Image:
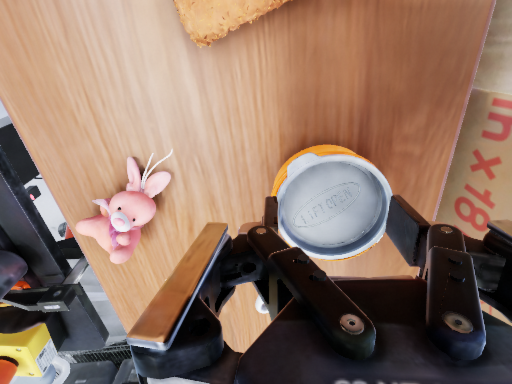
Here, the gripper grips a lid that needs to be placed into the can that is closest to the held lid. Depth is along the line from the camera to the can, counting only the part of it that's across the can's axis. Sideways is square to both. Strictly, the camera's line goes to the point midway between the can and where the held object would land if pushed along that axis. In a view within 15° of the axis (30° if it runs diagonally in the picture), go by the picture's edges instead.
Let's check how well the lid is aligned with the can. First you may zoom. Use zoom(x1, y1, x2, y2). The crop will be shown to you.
zoom(200, 10, 480, 290)
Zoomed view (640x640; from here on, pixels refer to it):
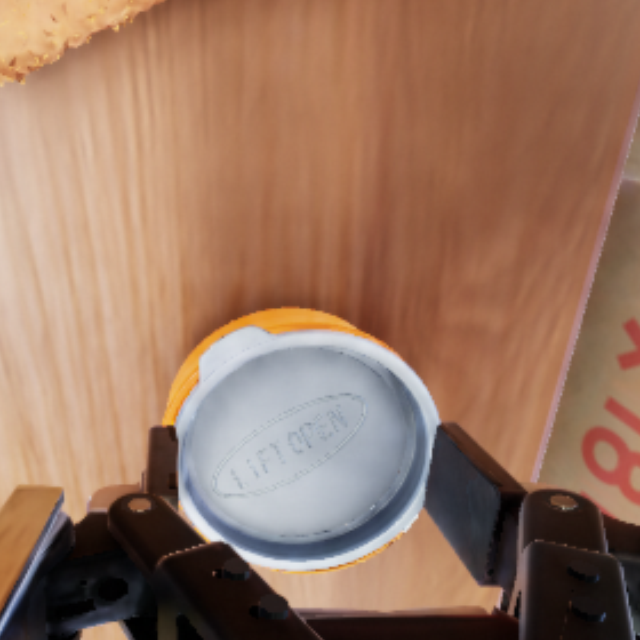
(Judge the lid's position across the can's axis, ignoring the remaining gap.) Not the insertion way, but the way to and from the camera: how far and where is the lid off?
25.1 mm too close to the camera
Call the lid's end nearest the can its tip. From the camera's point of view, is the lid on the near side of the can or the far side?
The near side.
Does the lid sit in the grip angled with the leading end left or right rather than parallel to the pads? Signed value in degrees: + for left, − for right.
0
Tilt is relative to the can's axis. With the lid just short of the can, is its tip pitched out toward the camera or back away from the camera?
Back away from the camera
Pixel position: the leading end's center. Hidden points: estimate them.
[296, 445]
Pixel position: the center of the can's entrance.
[318, 493]
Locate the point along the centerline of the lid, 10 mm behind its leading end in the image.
[303, 462]
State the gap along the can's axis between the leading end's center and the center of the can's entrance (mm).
8.7 mm
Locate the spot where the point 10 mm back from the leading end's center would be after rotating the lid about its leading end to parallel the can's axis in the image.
[305, 467]
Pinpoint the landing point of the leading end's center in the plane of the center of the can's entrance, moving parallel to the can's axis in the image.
[288, 428]
